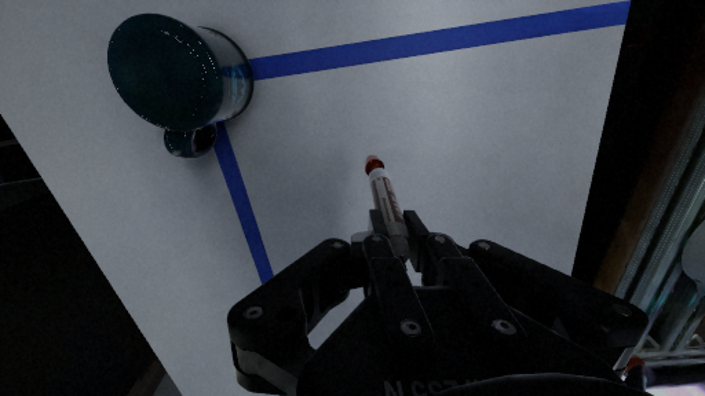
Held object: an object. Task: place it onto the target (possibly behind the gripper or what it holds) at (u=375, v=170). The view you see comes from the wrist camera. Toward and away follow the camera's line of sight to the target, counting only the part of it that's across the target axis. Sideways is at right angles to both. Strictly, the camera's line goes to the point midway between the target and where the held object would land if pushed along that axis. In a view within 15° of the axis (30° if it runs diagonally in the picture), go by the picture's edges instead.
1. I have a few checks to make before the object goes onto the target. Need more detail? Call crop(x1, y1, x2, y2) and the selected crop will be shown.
crop(310, 90, 450, 230)
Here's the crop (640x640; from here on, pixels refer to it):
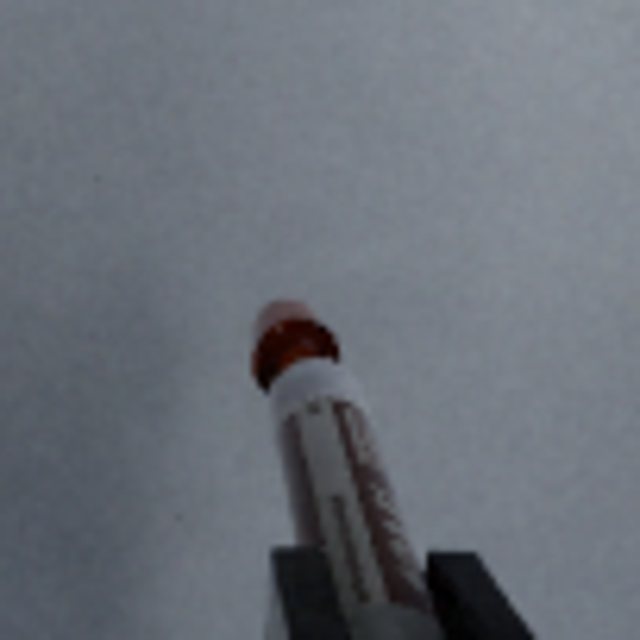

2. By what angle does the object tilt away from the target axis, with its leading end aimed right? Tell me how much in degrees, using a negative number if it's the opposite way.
3

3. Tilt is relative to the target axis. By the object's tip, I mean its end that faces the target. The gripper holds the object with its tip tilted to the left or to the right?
The tip is tilted to the right.

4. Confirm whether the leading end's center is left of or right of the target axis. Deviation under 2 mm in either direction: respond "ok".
ok

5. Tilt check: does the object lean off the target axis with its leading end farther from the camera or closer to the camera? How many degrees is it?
closer, 5 deg

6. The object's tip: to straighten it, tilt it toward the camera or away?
Away, by 5°.

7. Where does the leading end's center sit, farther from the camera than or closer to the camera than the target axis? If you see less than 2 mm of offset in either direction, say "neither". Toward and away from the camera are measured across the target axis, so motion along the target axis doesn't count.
neither
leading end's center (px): (314, 400)
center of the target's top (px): (300, 368)
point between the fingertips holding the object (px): (367, 614)
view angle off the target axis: 19 deg
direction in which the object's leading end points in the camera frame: [-0.03, -0.49, 0.87]
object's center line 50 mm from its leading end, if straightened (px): (356, 509)
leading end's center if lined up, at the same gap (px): (312, 402)
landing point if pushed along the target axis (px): (301, 366)
